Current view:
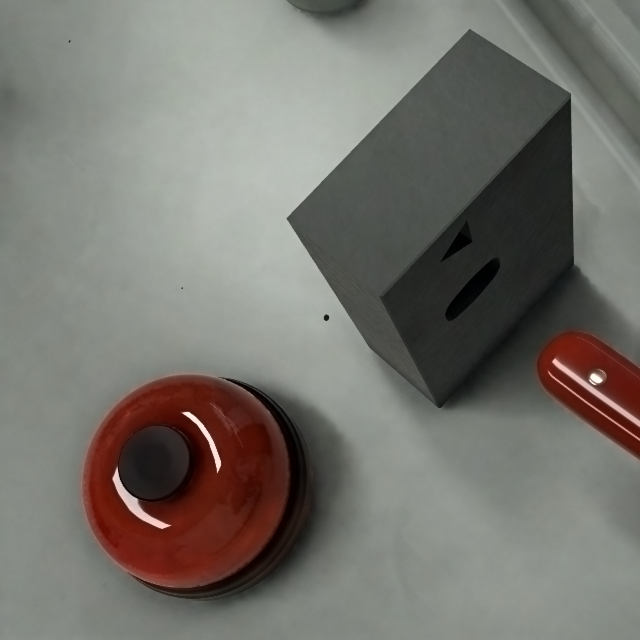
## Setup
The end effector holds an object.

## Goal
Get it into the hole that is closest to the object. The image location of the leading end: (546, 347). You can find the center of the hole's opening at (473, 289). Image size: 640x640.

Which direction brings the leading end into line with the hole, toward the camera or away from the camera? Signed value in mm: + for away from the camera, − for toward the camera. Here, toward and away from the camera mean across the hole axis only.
-0.2
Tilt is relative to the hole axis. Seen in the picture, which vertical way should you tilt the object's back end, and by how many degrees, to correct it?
Down, 2°
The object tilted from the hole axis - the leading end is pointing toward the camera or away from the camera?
Away
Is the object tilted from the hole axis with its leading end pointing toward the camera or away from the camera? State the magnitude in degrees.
Away, 9°
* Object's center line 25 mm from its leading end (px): (625, 404)
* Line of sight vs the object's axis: 68°
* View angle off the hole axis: 72°
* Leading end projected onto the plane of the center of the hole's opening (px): (473, 289)
